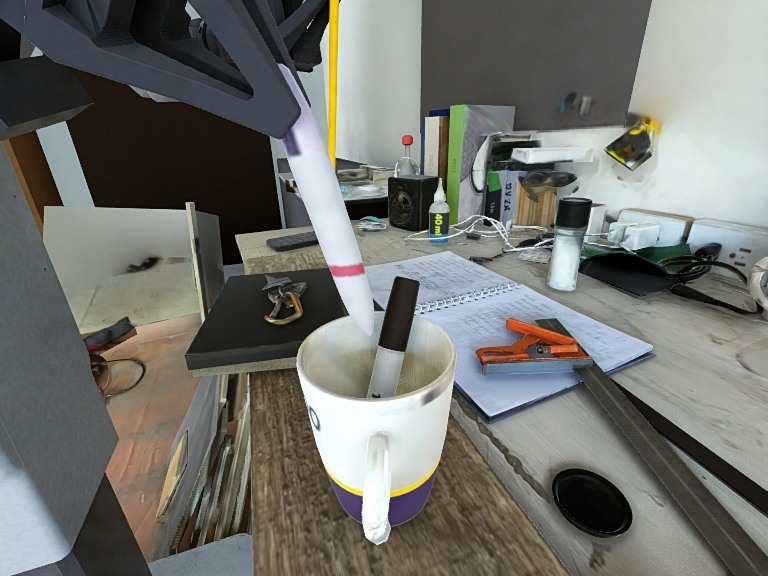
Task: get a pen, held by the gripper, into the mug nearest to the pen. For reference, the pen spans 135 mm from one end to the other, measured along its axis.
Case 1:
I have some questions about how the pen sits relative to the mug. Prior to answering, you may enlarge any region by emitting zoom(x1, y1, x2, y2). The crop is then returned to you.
zoom(250, 230, 560, 540)
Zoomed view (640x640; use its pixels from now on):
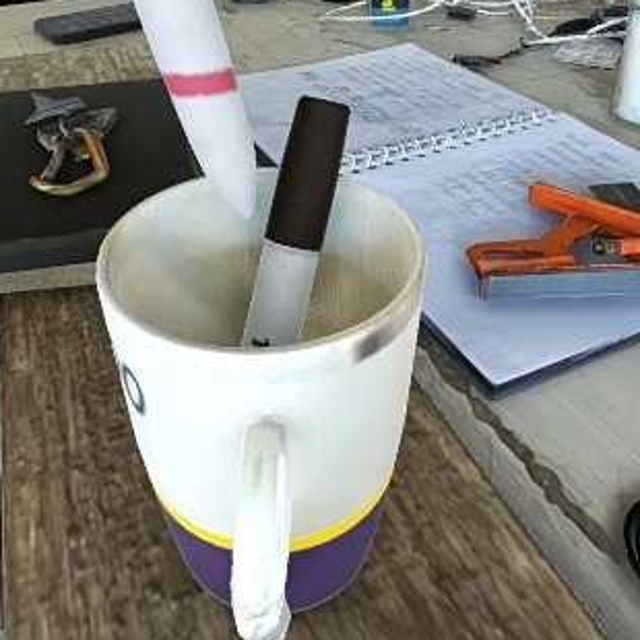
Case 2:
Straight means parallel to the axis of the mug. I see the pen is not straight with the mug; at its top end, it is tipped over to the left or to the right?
It is tipped to the left.
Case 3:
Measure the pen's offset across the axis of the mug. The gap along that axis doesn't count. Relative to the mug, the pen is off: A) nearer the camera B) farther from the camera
B
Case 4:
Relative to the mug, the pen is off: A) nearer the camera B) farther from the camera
B
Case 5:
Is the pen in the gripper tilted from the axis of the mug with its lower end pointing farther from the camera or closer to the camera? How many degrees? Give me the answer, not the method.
Farther, 13°
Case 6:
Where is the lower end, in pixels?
(248, 217)
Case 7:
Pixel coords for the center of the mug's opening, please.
(260, 245)
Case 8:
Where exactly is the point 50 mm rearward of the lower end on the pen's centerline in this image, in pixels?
(196, 68)
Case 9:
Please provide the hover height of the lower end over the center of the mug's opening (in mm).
1.4 mm
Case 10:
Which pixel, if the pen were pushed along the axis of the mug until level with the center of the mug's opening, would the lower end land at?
(248, 221)
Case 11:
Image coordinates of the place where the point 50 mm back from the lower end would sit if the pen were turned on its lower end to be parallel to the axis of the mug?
(240, 44)
